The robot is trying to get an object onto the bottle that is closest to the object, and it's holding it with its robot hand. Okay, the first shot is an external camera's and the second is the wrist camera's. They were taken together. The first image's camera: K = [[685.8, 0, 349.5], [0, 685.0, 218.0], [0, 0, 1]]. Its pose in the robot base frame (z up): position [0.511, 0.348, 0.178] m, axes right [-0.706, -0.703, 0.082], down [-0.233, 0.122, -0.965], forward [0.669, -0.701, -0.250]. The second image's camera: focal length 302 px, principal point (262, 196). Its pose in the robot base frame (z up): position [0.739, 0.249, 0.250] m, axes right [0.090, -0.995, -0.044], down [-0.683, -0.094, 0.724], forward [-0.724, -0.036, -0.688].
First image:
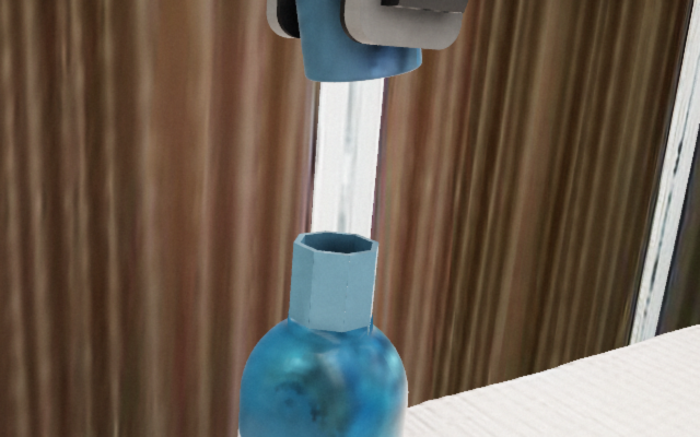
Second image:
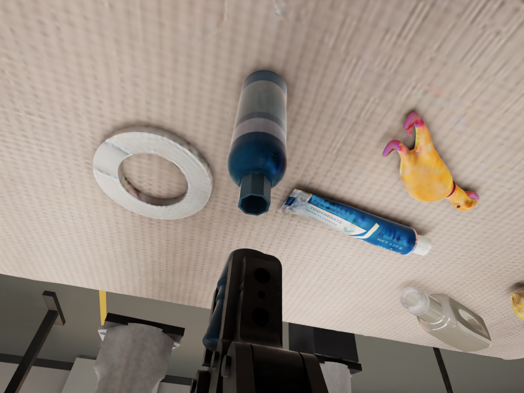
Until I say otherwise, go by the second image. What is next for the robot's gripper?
Swing the object's tail end 12 deg right and 4 deg to the far side, pivoting on its leading end. Shift the object 1.5 mm left and 2.2 mm to the near side. Then guide it straight on.
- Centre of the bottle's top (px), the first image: (336, 241)
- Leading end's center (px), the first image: (363, 71)
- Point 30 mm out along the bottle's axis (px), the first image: (347, 102)
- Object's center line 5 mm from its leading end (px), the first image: (361, 46)
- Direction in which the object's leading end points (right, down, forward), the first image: [0.11, 0.93, 0.34]
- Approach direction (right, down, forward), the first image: [-0.08, 0.96, 0.25]
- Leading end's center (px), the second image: (252, 263)
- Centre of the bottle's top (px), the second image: (253, 204)
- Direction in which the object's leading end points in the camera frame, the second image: [0.24, -0.65, 0.73]
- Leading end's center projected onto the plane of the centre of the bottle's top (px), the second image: (256, 207)
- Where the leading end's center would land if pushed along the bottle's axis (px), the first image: (348, 243)
